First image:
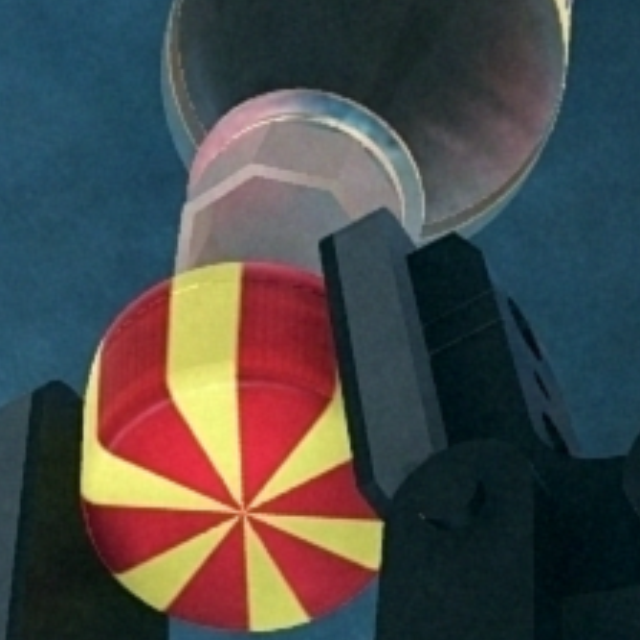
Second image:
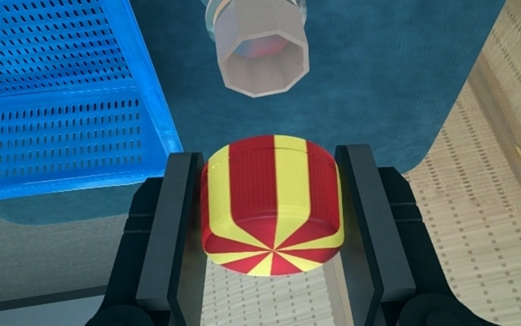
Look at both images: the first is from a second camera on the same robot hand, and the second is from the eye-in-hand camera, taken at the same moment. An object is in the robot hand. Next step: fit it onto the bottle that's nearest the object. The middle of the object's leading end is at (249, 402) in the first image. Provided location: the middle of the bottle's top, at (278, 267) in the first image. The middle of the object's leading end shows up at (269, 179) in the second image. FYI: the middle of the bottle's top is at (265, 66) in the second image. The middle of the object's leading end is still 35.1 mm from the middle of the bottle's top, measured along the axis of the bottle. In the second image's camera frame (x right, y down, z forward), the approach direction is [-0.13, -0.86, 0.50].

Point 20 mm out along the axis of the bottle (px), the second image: (275, 125)
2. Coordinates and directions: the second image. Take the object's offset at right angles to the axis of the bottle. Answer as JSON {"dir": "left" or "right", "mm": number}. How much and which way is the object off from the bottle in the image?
{"dir": "left", "mm": 4}
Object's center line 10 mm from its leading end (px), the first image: (246, 461)
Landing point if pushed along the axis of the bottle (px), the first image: (305, 256)
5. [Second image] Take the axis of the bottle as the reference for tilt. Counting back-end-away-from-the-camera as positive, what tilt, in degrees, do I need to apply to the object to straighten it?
8 degrees
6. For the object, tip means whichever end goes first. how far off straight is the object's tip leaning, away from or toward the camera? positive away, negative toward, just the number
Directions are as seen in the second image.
+8°
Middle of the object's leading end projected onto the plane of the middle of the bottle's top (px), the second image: (252, 67)
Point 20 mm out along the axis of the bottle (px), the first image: (246, 345)
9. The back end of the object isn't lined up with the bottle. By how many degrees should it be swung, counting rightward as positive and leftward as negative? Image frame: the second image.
+5°
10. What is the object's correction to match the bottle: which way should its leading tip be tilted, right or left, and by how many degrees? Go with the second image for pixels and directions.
Left, 5 degrees
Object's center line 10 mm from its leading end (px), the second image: (271, 216)
